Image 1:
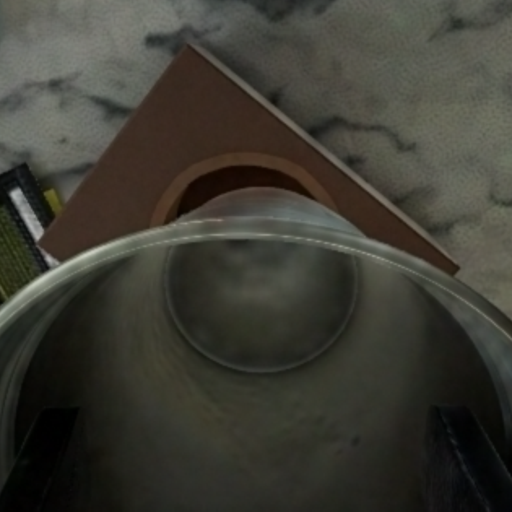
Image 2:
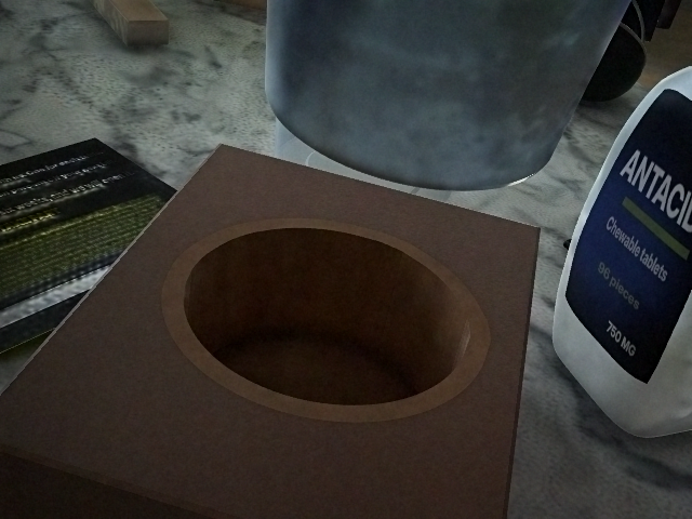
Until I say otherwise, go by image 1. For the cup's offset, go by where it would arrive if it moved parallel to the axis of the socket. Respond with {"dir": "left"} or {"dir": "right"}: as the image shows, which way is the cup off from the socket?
{"dir": "right"}
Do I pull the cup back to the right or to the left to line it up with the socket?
left
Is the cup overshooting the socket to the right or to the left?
right
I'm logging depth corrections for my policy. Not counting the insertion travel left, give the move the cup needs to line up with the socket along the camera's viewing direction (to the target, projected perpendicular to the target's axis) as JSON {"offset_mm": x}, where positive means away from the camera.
{"offset_mm": 7.6}
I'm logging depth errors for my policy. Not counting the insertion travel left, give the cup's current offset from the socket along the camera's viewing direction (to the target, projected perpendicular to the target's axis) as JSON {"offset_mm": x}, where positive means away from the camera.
{"offset_mm": -7.6}
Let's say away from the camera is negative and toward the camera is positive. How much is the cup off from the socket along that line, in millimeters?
+7.6 mm
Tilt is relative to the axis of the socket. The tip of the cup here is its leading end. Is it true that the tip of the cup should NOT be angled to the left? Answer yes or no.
yes
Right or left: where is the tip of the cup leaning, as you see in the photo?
left
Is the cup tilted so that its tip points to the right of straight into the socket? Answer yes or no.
no
